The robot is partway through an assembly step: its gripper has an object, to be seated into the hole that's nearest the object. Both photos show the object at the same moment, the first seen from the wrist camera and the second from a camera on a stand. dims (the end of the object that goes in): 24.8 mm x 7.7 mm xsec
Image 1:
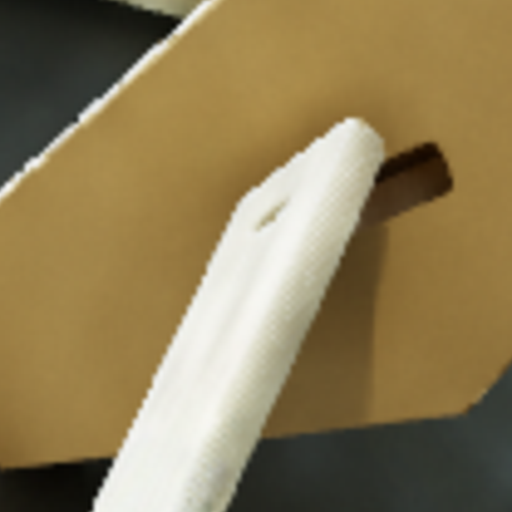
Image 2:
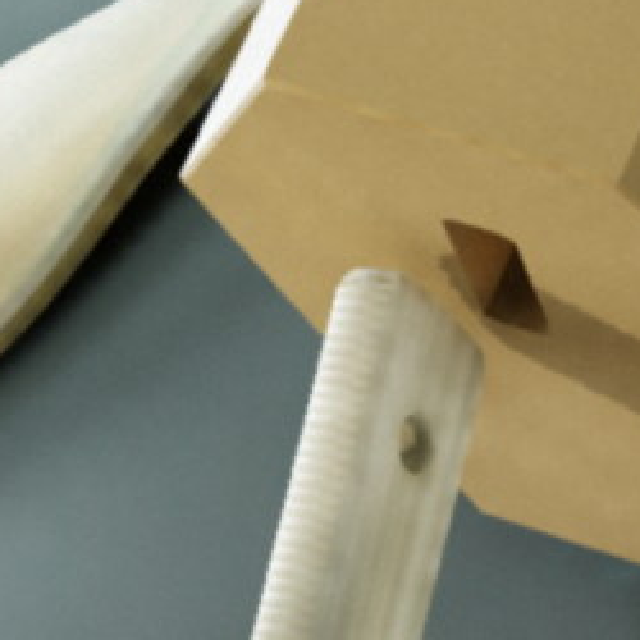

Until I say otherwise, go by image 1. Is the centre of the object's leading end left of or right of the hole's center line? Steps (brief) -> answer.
Leading end at [314, 169], hole at [366, 199]
Gap along the axis ≈ 3.7 mm
Pushed straight in, it lands at [321, 160]
Its miss has a component of 53.7 px left
Scale that way ≈ 6.56 px/mm
Offset = 53.7 / 6.56 = 8.2 mm
Final answer: left

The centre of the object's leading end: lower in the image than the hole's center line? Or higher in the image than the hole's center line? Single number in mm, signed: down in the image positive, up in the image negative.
-4.2

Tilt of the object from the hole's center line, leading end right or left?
left

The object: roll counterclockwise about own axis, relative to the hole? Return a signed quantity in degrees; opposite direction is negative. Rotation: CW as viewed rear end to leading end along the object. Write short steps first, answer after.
Across its leading end, its midline runs from [299, 153] to [329, 186]
Matched to the hole, that would run from [303, 150] to [324, 189]
So it's rolled about 13° counterclockwise
Final answer: 13

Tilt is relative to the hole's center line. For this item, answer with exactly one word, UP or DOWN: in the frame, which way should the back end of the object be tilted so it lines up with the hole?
UP

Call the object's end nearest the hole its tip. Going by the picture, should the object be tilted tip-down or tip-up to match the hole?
tip-down
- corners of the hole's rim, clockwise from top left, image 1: [279, 208], [435, 137], [458, 189], [302, 256]
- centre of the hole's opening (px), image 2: [498, 279]
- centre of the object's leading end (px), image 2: [421, 301]
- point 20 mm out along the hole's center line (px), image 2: [425, 443]
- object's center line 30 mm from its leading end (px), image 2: [350, 561]
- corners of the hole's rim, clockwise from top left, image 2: [439, 215], [513, 237], [555, 339], [485, 317]
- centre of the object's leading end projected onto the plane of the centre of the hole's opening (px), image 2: [434, 272]

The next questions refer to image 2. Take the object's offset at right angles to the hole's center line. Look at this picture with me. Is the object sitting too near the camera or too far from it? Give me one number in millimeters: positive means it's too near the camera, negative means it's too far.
-6.4 mm

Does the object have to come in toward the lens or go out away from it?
in
